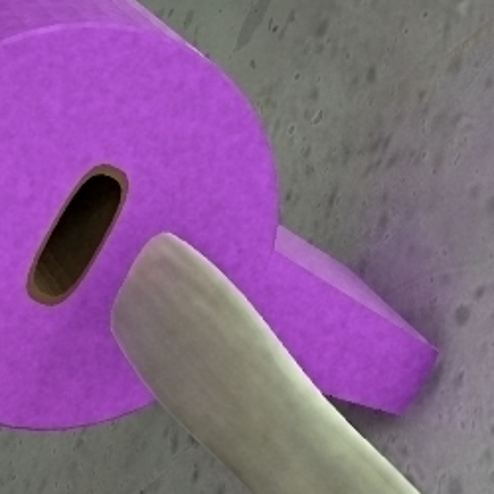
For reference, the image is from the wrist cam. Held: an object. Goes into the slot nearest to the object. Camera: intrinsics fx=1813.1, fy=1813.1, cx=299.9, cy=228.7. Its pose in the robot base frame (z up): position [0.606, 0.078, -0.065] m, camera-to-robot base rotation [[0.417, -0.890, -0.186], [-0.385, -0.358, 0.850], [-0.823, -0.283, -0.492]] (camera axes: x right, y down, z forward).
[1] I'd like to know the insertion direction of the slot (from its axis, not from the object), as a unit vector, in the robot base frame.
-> [0.00, 1.00, 0.00]
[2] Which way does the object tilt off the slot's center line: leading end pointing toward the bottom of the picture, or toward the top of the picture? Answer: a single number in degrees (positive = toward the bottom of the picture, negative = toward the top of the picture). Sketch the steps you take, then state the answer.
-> Leading end at (138, 277)
50 mm back along its center line: (230, 385)
If it were straight, that would be at (253, 417)
The difference has a component of 35.1 px toward the top of the picture
At about 6.58 px/mm, that's 35.1 / 6.58 = 5.3 mm
Its tail end leans asin(5.3 / 50) = 6° that way, so its leading end points toward the bottom of the picture
Answer: 6
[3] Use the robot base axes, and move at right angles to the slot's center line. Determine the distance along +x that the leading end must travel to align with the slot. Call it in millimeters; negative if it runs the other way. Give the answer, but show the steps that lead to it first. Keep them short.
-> Move right ≈ -4.5 mm, along [0.45, 0.00, -0.89]
Move toward the bottom of the picture ≈ -0.5 mm, along [-0.89, 0.00, -0.45]
x: -4.5 × 0.45 + -0.5 × -0.89 = -1.6 mm
Answer: -1.6
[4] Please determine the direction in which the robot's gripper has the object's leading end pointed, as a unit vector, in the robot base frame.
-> [-0.07, 0.99, -0.10]
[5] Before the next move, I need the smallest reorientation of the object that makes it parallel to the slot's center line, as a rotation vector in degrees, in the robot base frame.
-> [6, 0, -4]
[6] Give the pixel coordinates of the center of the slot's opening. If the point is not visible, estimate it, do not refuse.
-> (77, 235)
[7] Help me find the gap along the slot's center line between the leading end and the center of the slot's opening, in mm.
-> 18.9 mm
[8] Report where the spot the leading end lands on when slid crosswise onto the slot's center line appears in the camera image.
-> (111, 279)
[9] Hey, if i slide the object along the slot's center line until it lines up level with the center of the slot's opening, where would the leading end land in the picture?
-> (103, 234)
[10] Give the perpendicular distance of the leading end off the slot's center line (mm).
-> 4.6 mm
